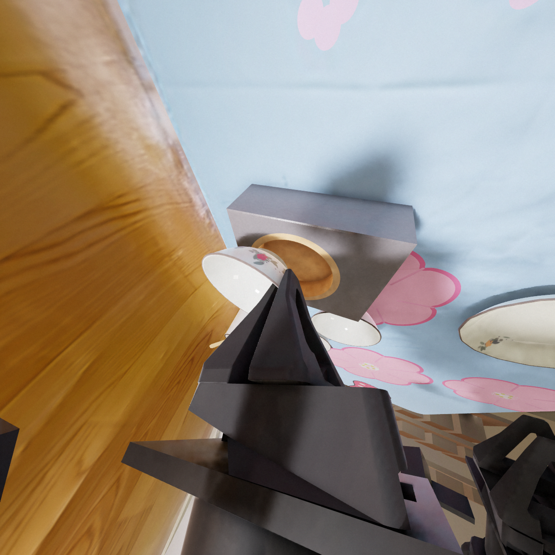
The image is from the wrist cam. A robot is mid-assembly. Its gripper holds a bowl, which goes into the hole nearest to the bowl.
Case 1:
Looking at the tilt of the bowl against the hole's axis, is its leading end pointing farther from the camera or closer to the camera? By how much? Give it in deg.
closer, 3 degrees
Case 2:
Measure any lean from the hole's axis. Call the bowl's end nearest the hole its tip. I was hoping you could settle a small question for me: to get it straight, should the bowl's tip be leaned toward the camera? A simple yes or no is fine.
No
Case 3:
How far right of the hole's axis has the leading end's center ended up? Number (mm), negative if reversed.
-22.4
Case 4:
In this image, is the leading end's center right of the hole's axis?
no
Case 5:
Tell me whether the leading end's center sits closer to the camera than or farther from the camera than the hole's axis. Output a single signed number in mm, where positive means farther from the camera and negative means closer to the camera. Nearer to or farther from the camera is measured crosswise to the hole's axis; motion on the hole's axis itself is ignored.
-2.3
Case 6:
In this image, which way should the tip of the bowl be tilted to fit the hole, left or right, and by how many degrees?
Left, 5 degrees
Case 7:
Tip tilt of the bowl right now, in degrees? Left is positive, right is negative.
-5°
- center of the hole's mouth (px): [291, 272]
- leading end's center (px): [269, 264]
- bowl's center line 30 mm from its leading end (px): [252, 288]
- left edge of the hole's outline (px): [255, 254]
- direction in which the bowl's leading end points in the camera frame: [0.46, -0.73, 0.51]
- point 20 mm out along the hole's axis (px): [284, 288]
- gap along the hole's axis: 5.6 mm
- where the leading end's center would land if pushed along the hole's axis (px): [271, 260]
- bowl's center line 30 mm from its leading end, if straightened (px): [254, 289]
